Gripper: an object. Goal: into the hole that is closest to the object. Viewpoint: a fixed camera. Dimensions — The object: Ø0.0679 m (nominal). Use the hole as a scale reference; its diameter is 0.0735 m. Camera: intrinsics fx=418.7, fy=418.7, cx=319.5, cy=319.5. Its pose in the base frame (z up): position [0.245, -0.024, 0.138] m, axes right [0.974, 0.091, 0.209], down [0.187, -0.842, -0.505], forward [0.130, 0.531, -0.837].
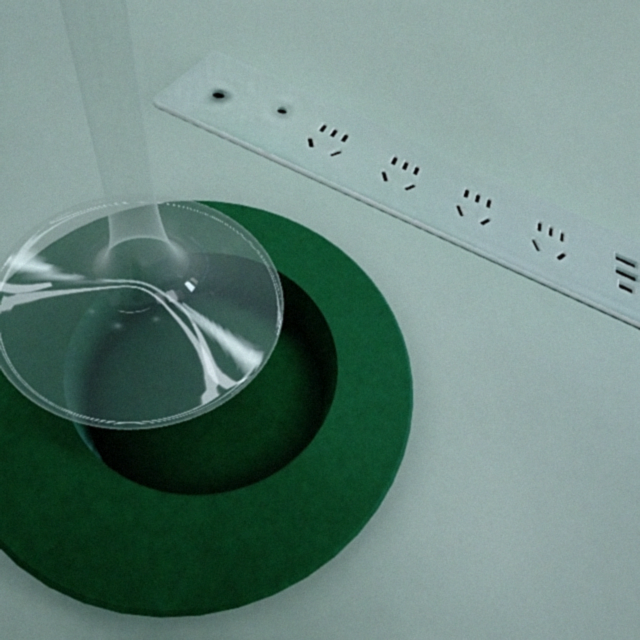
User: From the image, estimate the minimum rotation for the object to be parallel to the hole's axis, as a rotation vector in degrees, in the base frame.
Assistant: [0, -2, 0]
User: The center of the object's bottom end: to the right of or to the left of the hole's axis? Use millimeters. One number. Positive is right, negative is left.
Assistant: -13.4
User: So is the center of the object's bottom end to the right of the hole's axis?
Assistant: No
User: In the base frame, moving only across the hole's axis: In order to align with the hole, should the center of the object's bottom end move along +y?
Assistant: No
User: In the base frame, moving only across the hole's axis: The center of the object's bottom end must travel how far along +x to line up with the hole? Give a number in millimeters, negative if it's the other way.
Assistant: 16.5
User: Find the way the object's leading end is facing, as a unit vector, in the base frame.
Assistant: [-0.03, -0.01, -1.00]
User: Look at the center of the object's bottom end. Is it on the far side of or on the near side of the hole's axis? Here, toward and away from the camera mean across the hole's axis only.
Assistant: Far side
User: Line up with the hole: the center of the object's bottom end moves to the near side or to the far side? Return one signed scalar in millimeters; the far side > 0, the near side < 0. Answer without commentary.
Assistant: -11.1
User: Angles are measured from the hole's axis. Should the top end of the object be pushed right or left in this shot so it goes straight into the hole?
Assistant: Left.
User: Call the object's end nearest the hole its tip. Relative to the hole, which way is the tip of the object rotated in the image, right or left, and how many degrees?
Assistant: Left, 2 degrees
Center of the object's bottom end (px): [150, 298]
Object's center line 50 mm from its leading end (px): [118, 120]
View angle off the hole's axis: 26 degrees
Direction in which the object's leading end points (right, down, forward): [-0.24, 0.51, 0.83]
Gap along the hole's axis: 15.0 mm
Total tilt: 2 degrees
